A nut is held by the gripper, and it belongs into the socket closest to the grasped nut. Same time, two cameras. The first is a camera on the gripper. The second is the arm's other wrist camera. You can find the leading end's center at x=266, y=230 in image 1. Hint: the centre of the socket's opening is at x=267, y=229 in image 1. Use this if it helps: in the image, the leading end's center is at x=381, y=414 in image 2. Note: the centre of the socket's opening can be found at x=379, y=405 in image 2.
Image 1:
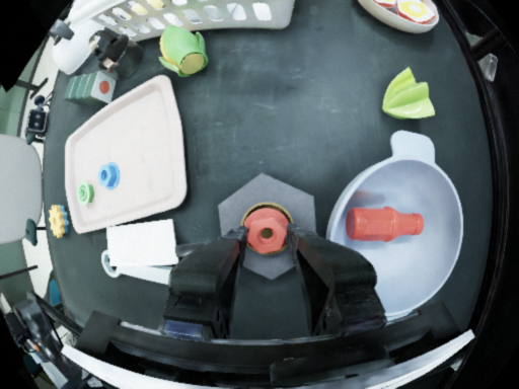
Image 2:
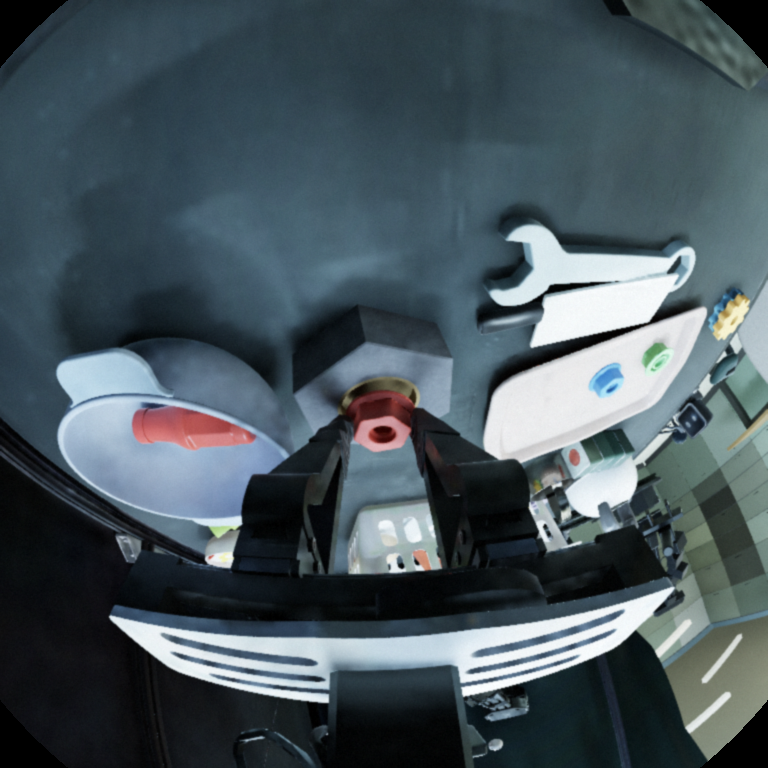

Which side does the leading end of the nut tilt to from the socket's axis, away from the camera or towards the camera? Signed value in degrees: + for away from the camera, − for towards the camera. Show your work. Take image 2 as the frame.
If it were straight, the nut would be seen about 55° from end-on
It's seen about 47° from end-on
Its tail end leans 55 - 47 = 8° towards the camera, so its leading end points away from the camera
Answer: 8
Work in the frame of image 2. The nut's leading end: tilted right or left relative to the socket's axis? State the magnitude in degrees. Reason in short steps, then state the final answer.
Leading end at x=381, y=414
10 mm back along its center line: x=382, y=430
If it were straight, that would be at x=384, y=431
The difference has a component of 2.6 px left
At about 2.14 px/mm, that's 2.6 / 2.14 = 1.2 mm
Its tail end leans asin(1.2 / 10) = 7° that way, so its leading end points right
Answer: 7° right
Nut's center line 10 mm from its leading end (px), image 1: x=266, y=235
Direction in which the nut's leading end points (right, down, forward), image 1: [0.01, -0.16, 0.99]
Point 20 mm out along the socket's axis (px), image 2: x=387, y=439
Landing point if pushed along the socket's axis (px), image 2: x=378, y=405
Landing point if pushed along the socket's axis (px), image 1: x=267, y=228
